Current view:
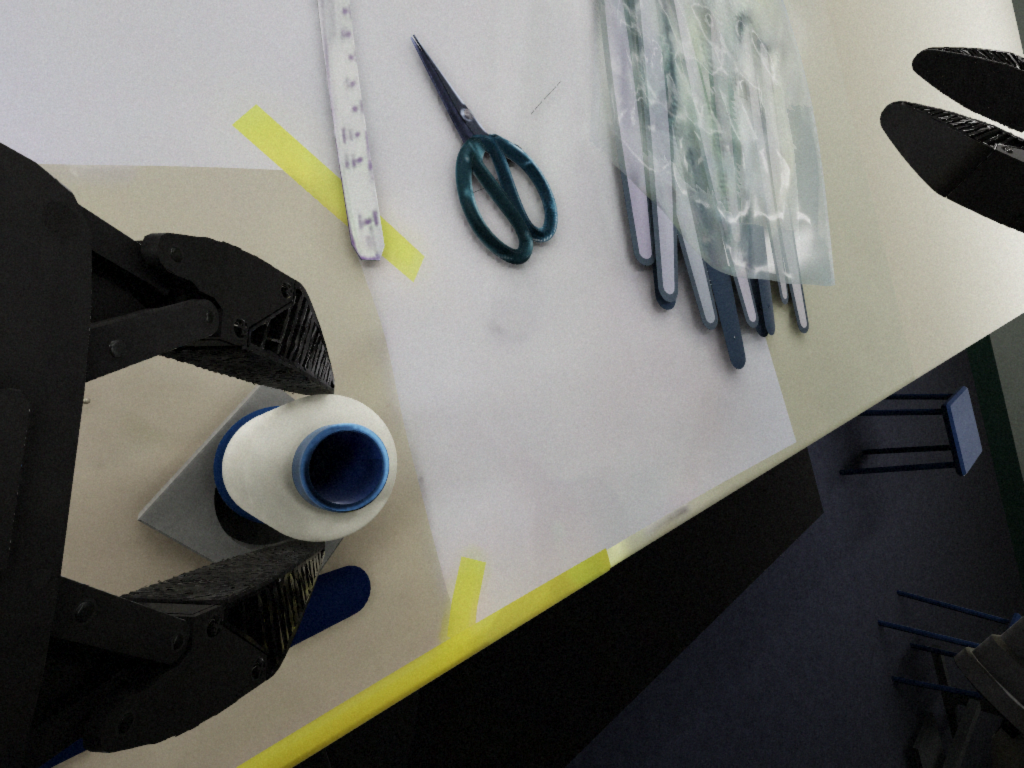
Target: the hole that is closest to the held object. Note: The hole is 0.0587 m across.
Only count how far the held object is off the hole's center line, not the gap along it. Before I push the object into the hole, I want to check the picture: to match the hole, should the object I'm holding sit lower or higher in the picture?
lower

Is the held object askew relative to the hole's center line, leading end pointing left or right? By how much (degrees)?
1° right
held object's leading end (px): (280, 464)
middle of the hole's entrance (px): (280, 492)
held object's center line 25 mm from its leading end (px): (290, 464)
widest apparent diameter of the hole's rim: 128 px
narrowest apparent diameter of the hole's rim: 114 px
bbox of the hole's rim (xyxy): [214, 435, 338, 552]
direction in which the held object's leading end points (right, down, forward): [-0.56, 0.12, 0.82]
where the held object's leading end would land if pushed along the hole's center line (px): (277, 464)
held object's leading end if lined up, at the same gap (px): (283, 493)
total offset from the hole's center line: 14.7 mm
